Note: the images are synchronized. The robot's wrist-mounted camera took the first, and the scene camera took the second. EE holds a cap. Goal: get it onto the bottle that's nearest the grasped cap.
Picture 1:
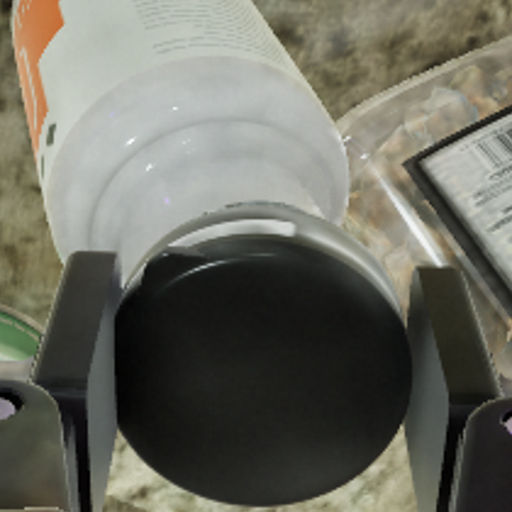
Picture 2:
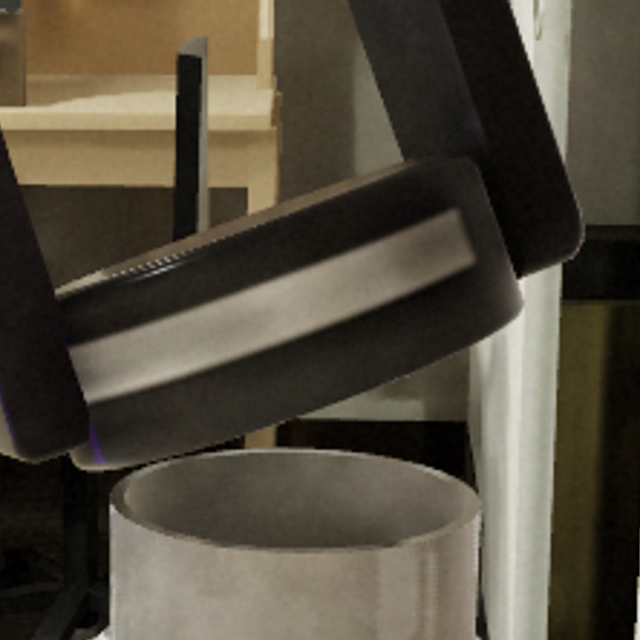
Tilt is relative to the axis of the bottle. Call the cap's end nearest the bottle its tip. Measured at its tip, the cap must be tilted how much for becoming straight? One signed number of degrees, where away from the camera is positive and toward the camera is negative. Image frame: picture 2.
+6.7°
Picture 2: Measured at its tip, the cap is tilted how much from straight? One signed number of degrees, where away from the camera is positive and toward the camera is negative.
-6.7°
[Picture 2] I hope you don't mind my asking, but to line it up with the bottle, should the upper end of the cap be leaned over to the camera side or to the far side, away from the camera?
Camera side
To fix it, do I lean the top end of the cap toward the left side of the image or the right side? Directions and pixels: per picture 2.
Right side
